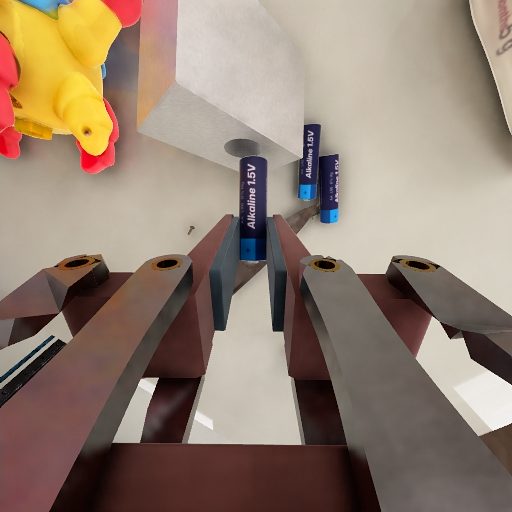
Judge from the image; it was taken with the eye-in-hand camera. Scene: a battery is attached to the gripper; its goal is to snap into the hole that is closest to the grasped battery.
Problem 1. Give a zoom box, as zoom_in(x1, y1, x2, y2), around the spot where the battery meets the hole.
zoom_in(170, 100, 340, 270)
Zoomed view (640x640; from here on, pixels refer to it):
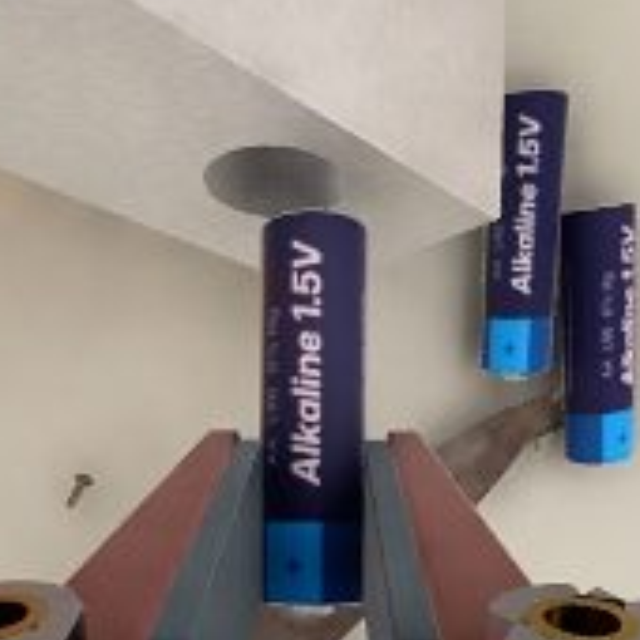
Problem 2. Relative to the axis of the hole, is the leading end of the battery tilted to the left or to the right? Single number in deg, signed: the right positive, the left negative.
-1
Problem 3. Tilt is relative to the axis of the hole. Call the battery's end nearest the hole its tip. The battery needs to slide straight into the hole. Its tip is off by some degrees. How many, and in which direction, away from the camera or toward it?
4 degrees, toward the camera.
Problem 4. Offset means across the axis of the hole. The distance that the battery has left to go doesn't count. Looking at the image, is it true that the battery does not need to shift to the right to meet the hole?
Yes
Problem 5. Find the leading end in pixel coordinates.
[314, 229]
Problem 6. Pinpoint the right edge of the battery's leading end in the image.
[367, 231]
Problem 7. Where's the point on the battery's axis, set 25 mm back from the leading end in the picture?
[313, 422]
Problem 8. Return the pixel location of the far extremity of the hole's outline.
[276, 218]
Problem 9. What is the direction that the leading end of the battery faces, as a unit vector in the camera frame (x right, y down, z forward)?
[0.00, -1.00, -0.05]
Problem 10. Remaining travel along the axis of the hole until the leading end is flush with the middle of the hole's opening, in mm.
5.7 mm
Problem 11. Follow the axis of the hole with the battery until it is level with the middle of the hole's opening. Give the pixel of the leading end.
[315, 186]
